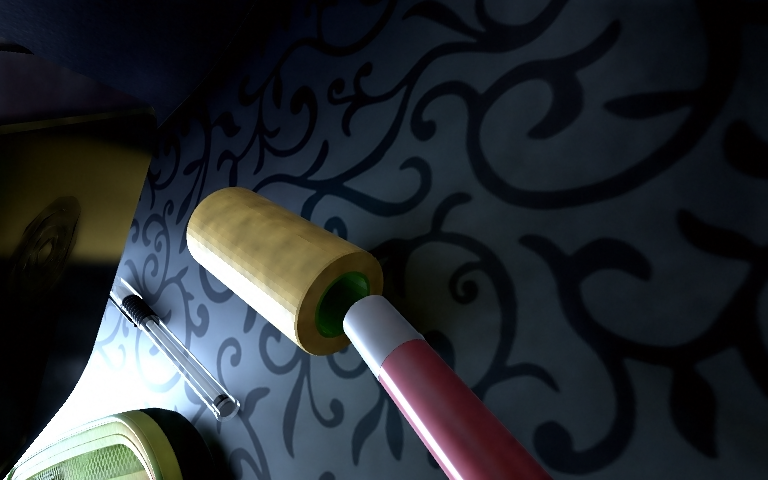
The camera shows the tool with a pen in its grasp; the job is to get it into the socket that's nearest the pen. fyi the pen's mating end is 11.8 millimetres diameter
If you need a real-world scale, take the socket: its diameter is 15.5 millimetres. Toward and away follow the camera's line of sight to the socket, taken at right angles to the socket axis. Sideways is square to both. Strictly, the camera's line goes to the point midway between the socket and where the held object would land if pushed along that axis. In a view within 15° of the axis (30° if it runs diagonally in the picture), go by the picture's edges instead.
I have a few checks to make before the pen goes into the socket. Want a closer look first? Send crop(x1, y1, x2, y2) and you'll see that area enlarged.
crop(270, 130, 620, 480)
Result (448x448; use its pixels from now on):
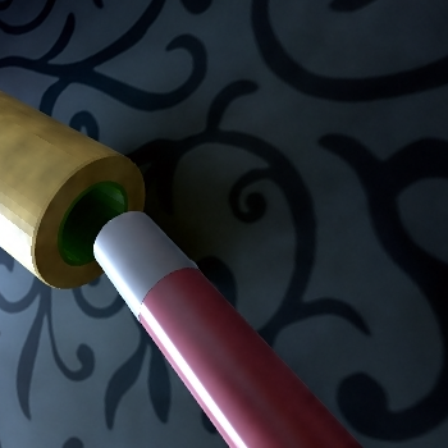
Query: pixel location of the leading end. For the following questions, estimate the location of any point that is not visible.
[121, 236]
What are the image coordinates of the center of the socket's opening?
[94, 223]
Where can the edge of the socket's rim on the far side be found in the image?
[114, 236]
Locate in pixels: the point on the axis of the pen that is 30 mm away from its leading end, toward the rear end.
[233, 373]
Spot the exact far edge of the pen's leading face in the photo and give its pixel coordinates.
[138, 249]
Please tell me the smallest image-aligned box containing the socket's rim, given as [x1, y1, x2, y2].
[61, 185, 124, 261]
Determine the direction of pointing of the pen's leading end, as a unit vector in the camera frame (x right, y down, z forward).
[-0.51, -0.45, 0.73]
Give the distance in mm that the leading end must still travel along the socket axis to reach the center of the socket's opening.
10.4 mm
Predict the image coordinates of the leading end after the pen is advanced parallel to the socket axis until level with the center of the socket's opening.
[81, 209]
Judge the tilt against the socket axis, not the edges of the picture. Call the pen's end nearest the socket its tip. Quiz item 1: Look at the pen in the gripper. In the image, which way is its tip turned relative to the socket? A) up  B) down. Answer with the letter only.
A
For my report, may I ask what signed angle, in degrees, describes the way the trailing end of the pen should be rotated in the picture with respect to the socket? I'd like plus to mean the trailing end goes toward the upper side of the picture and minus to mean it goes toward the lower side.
+13°
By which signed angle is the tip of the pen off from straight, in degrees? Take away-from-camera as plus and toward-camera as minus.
+9°
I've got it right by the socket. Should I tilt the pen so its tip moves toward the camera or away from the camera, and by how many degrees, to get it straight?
Tip toward the camera, 9°
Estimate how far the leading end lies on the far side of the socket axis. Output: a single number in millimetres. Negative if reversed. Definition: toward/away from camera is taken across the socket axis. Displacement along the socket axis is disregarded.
-5.6
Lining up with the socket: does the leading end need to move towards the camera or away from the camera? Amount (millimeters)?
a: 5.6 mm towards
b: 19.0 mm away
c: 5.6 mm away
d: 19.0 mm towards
c
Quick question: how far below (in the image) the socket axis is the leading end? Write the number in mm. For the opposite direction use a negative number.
-0.8
